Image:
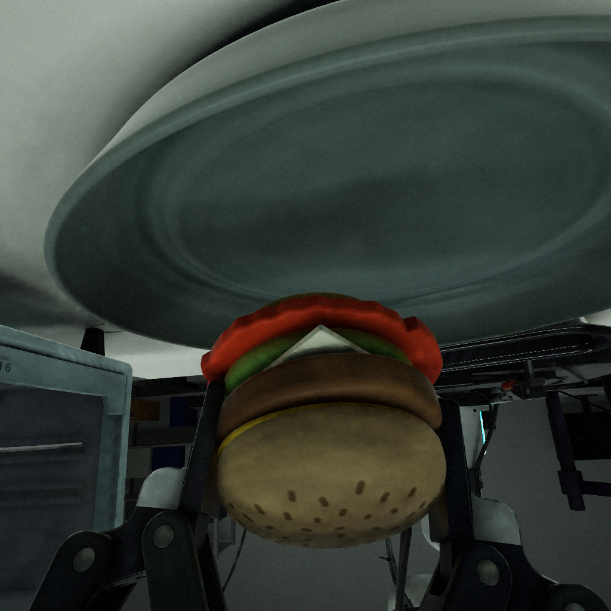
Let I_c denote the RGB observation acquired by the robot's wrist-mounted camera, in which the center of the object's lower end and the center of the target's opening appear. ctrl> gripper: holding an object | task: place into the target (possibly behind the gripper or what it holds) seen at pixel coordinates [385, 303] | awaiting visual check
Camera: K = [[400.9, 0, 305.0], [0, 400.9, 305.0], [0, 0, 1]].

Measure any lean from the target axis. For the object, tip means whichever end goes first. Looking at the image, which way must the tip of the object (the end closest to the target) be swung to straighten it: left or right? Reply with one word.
right
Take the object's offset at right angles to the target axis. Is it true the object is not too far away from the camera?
Yes
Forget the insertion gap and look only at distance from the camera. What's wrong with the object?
Too close to the camera.
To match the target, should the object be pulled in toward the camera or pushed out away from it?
Pushed out
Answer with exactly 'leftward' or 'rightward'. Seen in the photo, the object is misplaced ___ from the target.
leftward
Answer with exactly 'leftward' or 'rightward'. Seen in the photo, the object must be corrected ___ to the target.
rightward
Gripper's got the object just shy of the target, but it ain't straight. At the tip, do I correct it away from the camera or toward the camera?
Toward
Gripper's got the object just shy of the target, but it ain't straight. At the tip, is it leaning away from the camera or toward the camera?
Away
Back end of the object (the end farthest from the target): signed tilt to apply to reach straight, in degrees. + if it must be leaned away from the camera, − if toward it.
25°
